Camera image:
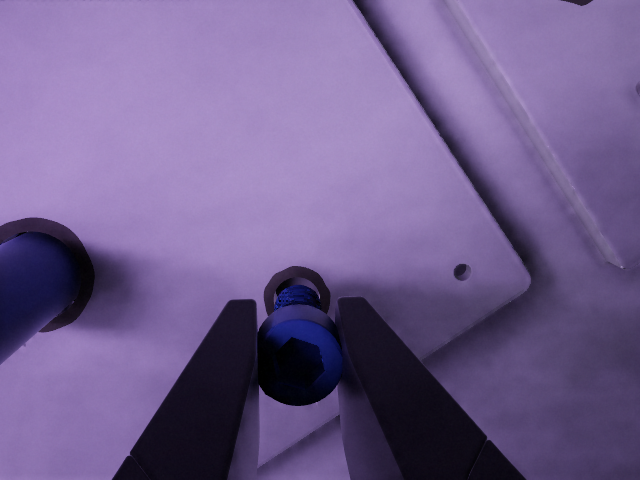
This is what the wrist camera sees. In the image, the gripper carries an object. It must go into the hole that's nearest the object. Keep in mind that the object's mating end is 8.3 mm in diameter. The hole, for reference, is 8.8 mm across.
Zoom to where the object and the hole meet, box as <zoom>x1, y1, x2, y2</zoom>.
<zoom>200, 230, 370, 400</zoom>
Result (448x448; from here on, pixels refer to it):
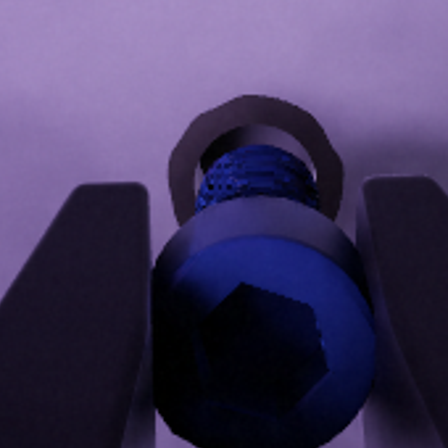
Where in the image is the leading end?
(258, 200)
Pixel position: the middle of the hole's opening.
(255, 183)
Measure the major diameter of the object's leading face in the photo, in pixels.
122
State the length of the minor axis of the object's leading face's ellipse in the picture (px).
118
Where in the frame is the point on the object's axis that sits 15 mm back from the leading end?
(258, 267)
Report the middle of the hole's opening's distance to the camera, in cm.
13.9 cm
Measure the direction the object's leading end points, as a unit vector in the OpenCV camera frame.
[-0.03, -0.17, 0.98]
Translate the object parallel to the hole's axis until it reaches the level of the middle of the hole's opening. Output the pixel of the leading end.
(258, 161)
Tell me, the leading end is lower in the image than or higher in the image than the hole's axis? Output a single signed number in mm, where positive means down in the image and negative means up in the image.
-1.7
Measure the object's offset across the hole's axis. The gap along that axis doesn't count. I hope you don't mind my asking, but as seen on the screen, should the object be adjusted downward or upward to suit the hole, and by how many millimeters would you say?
Downward, 1.7 mm
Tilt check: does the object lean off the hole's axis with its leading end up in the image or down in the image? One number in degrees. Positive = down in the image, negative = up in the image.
1
